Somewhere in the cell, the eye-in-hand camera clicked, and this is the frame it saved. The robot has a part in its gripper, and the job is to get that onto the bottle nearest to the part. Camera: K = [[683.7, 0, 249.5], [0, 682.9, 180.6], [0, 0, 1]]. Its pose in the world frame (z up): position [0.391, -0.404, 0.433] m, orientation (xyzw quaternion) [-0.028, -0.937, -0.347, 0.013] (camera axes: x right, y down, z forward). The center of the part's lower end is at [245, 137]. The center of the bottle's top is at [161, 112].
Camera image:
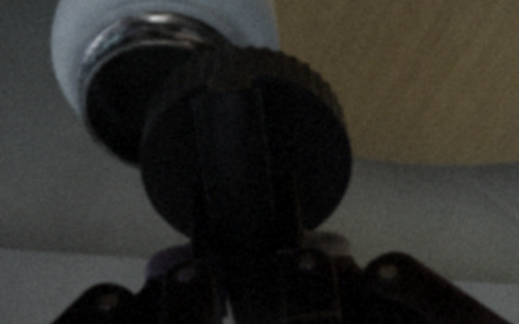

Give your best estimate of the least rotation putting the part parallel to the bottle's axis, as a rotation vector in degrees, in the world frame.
[-6, -1, 0]
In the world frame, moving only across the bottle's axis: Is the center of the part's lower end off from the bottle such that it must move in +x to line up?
Yes
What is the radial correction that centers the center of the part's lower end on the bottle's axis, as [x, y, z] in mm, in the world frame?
[29.1, -2.3, 0.0]
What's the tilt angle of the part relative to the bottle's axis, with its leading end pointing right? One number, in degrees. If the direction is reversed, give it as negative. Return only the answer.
1
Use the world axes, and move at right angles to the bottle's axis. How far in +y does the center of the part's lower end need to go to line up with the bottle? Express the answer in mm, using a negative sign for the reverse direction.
-2.3
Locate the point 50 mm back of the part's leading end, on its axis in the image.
[249, 229]
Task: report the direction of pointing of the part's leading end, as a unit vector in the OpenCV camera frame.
[-0.03, -0.57, 0.82]
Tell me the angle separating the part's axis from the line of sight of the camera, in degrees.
31°
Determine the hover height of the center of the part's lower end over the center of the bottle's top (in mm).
15.0 mm
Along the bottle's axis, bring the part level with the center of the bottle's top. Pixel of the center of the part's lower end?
[243, 112]
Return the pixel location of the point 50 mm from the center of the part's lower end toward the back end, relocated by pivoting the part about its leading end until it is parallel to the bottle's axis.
[252, 242]
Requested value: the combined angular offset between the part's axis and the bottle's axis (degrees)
6°
